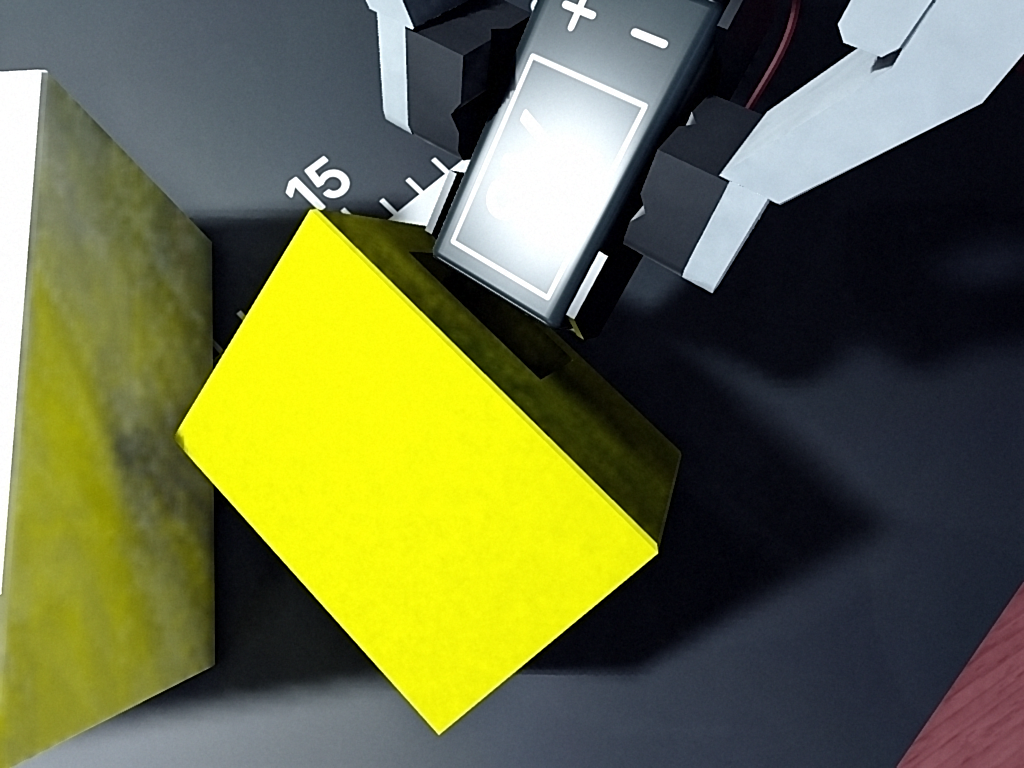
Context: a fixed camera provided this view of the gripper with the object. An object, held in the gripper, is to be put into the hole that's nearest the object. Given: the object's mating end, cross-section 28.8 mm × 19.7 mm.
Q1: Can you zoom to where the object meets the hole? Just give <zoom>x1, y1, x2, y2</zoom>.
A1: <zoom>270, 0, 810, 540</zoom>
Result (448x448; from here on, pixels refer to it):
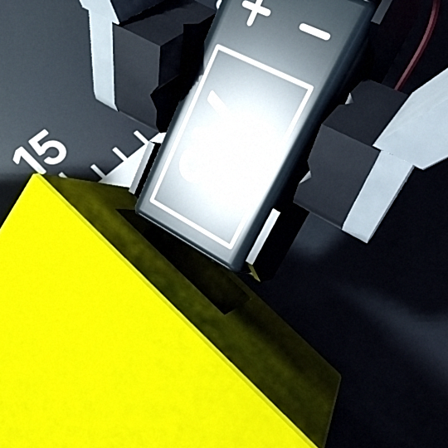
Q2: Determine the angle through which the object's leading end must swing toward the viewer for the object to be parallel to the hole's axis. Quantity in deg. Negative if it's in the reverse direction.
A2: -2.8
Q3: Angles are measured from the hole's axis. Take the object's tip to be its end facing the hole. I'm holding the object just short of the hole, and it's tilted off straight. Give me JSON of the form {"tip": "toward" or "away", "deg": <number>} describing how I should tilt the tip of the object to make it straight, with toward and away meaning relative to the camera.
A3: {"tip": "away", "deg": 2.8}
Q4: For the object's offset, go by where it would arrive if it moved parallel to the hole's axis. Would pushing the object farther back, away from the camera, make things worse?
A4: No
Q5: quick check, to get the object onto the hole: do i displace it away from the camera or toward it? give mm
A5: away from the camera, 3.2 mm
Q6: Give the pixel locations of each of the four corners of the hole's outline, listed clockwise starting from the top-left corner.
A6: (114, 208), (160, 211), (251, 298), (224, 314)
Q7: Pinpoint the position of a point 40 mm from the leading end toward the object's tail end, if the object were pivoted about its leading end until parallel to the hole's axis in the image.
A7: (340, 76)
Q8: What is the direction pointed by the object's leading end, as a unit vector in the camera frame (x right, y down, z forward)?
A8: [-0.43, 0.84, 0.34]
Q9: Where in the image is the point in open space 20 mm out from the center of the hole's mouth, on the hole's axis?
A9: (249, 182)
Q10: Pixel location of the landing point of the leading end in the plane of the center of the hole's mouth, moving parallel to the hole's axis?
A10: (188, 262)
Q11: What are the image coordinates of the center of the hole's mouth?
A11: (188, 257)
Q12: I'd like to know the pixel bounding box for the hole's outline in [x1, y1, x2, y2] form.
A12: [114, 208, 251, 314]
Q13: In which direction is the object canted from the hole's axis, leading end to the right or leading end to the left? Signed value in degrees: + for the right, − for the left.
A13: 13.2
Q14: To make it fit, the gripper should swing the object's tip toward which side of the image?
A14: Left
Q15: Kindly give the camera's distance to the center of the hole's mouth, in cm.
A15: 10.3 cm
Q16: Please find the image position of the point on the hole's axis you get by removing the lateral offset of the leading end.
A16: (200, 242)
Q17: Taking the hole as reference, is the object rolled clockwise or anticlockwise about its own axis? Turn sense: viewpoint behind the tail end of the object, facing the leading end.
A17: Clockwise
